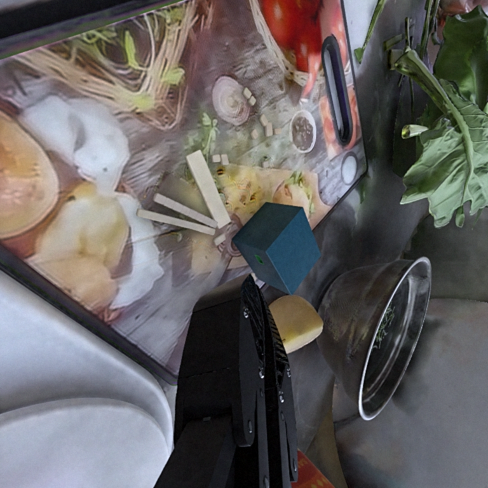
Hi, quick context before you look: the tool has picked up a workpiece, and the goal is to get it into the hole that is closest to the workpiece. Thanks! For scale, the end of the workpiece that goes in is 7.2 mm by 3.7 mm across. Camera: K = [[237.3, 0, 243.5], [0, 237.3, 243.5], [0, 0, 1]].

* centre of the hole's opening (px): (259, 259)
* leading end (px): (253, 275)
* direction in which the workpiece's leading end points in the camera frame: [0.61, -0.65, 0.45]
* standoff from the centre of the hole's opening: 11 mm
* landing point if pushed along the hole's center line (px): (262, 263)

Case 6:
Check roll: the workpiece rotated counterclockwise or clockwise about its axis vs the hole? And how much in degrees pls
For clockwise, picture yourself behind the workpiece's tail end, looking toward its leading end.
Hard to tell from this view: somewhere between 26° clockwise and 20° counterclockwise. A closer look or another angle would help.

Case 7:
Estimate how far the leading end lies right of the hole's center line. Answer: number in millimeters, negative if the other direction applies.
4

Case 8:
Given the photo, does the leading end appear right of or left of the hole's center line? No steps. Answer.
right
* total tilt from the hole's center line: 7°
